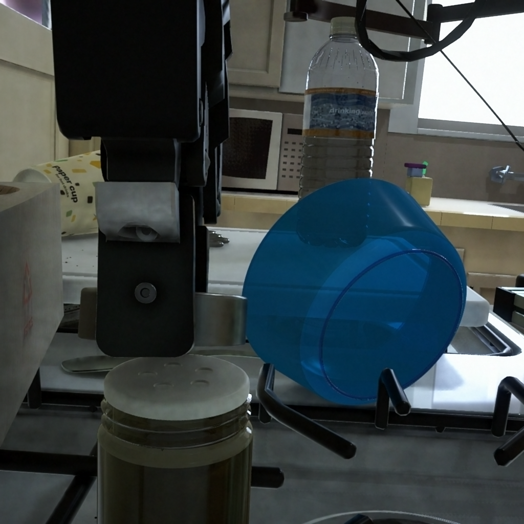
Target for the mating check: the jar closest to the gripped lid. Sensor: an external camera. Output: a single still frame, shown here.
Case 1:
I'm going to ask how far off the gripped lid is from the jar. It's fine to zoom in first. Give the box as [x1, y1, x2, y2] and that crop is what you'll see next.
[0, 200, 320, 520]
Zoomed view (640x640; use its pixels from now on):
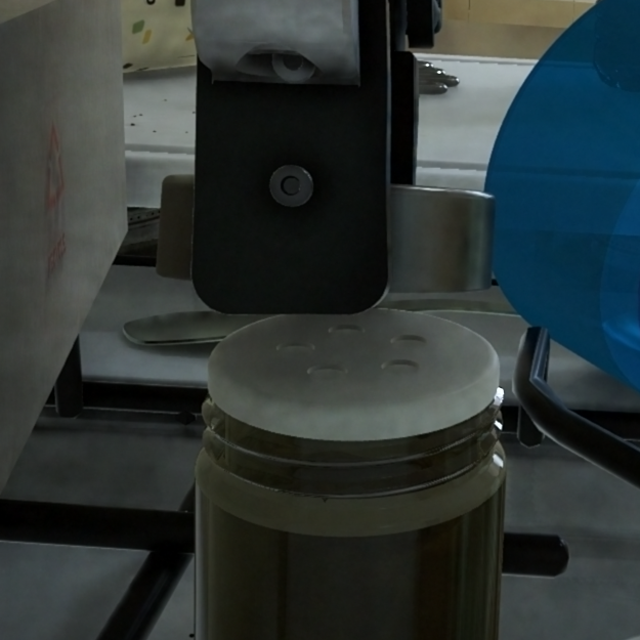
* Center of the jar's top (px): (356, 350)
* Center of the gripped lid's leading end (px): (326, 281)
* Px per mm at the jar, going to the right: 7.4
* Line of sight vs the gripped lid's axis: 87 degrees
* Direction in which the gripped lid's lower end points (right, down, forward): [-0.05, 1.00, -0.08]
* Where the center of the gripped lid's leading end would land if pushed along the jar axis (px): (325, 349)
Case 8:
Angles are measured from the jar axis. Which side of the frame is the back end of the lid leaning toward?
Right
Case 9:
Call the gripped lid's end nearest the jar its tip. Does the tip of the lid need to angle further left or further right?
Further right
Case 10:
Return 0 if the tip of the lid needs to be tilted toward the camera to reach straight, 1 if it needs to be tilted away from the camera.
1
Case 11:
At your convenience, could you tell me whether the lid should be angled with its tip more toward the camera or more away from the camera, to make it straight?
Away
